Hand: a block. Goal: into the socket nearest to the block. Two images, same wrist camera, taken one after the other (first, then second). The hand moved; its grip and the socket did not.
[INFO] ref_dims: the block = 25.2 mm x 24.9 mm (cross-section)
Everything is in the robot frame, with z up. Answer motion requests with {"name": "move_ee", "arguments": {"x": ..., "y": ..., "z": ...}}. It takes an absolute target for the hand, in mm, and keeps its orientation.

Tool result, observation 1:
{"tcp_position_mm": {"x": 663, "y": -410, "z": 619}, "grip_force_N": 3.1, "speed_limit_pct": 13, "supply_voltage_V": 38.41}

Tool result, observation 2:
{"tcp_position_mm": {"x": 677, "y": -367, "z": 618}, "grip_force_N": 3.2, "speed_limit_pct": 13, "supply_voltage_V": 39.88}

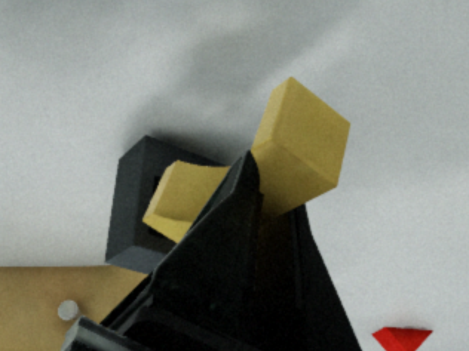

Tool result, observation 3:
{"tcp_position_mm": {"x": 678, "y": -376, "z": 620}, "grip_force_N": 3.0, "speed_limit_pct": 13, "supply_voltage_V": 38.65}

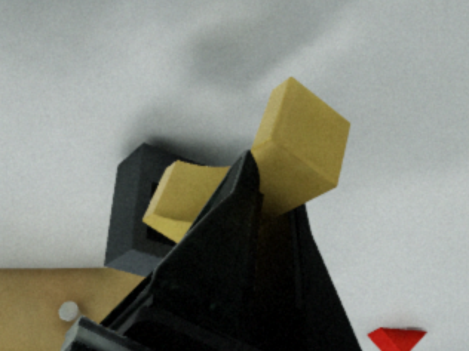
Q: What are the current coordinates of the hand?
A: {"x": 678, "y": -376, "z": 620}
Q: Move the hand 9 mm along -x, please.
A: {"name": "move_ee", "arguments": {"x": 669, "y": -376, "z": 620}}
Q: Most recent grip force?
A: 3.0 N
